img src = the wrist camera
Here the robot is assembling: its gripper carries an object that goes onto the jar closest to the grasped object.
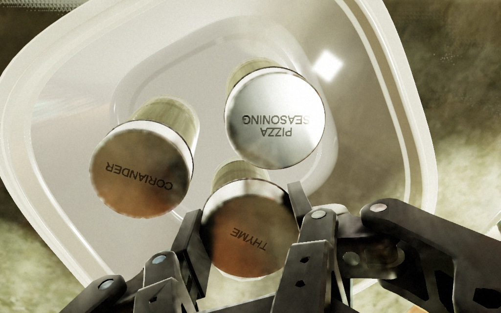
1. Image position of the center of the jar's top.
(247, 251)

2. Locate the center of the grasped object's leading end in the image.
(249, 220)

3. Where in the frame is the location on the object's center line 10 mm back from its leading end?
(249, 233)

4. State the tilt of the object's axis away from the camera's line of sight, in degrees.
33°

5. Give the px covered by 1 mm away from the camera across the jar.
1.7

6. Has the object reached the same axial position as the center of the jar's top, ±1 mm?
no

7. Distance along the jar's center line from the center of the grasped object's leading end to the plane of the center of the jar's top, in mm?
5.3 mm

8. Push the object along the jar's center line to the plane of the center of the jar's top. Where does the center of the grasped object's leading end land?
(248, 214)

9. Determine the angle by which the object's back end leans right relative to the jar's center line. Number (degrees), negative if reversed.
-4

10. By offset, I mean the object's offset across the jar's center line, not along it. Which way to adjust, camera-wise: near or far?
Far.

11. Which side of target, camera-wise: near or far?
Near.

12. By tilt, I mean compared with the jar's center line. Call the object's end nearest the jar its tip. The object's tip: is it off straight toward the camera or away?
Toward, by 2°.

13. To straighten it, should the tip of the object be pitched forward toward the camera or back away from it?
The tip should be pitched back away from the camera.
